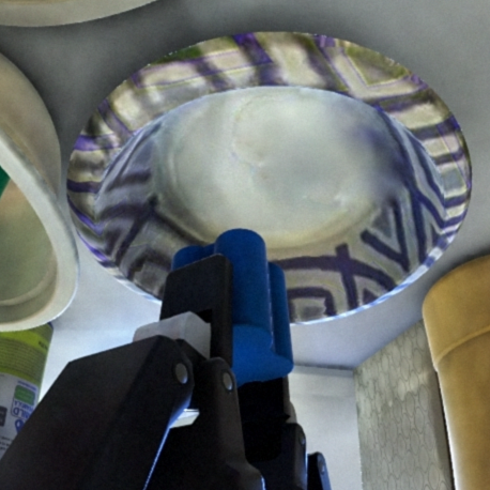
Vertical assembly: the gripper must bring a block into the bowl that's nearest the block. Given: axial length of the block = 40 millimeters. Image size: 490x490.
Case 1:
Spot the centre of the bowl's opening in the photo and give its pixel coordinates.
[270, 241]
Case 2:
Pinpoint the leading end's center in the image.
[229, 270]
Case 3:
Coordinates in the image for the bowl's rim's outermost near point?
[282, 84]
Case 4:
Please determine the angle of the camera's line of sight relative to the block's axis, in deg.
48
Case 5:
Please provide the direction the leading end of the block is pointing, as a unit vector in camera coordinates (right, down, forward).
[-0.05, -0.75, 0.66]
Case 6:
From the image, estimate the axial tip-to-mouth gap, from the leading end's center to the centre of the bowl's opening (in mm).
5.3
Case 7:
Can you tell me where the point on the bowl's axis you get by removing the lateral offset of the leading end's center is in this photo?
[271, 253]
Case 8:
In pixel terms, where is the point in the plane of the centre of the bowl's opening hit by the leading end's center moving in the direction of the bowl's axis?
[229, 258]
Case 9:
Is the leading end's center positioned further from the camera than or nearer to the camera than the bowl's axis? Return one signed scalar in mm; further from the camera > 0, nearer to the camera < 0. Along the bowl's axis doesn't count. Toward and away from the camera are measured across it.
10.5
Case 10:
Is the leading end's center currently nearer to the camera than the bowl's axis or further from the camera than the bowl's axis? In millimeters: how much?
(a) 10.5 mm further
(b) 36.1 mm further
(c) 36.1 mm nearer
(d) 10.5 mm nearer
a
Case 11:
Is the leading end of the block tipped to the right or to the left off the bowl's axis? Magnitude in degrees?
1 degree left
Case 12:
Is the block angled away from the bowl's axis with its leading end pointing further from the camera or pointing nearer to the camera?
further
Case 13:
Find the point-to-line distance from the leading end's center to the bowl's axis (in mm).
18.4
